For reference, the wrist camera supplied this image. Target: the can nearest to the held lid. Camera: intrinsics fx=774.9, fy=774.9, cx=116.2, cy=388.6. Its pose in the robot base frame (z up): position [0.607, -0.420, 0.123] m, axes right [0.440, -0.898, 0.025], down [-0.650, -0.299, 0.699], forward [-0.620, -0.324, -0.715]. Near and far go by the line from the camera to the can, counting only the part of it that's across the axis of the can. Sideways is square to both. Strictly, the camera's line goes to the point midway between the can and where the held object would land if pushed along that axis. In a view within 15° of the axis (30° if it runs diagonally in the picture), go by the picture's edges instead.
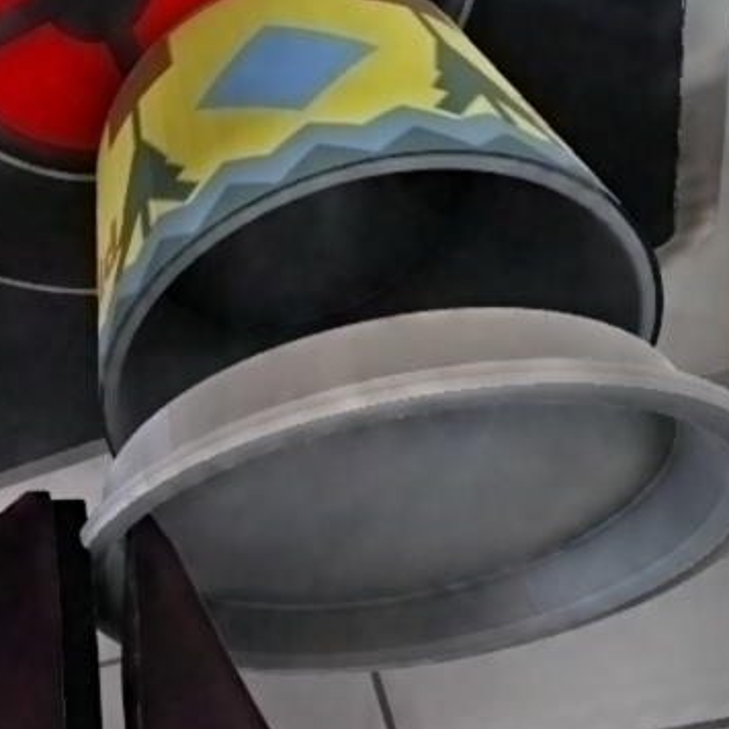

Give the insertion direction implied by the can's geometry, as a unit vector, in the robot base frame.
[0.00, 0.00, -1.00]
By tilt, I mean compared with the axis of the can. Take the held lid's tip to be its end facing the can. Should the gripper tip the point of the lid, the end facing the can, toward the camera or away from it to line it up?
Away from it
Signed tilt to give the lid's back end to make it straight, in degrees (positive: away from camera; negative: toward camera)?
-9°
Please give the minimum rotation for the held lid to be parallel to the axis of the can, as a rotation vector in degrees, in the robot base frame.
[-5, 8, 0]
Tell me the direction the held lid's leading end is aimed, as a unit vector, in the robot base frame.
[0.13, 0.09, -0.99]
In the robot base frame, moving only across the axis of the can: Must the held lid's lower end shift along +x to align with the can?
Yes
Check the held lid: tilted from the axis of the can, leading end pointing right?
Yes
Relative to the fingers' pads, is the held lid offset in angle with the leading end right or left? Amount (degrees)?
0°
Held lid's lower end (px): [373, 490]
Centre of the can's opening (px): [367, 398]
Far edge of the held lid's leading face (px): [409, 583]
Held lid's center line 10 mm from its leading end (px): [397, 579]
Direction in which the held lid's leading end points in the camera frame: [-0.04, -0.80, 0.59]
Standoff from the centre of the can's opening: 12.7 mm
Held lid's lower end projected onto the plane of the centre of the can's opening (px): [345, 405]
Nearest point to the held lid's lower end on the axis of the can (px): [398, 483]
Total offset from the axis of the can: 2.6 mm
